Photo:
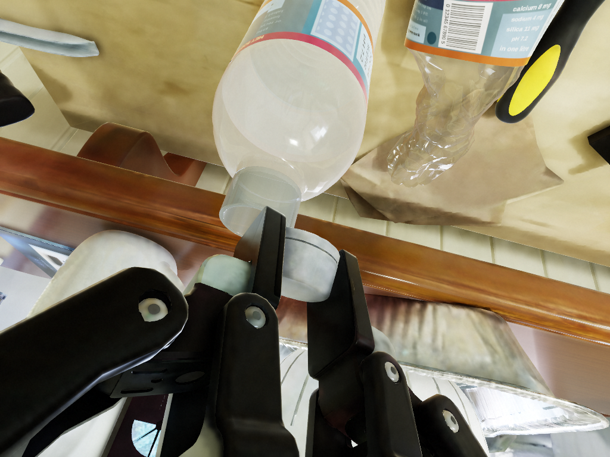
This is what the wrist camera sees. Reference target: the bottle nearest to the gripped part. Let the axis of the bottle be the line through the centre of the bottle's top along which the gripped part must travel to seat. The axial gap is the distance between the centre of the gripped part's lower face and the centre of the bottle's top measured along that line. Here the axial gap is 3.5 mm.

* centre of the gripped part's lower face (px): [301, 246]
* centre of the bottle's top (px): [255, 226]
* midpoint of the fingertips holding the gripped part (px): [298, 248]
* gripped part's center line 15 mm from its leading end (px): [288, 287]
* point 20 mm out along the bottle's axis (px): [237, 279]
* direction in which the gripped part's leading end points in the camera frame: [0.27, -0.86, 0.44]
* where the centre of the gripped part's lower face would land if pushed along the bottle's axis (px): [303, 237]
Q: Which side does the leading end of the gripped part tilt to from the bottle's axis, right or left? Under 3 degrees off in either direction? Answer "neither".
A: right
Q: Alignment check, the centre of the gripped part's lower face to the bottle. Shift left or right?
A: left
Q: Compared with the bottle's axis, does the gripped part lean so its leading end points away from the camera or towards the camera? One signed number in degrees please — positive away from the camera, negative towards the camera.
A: -4
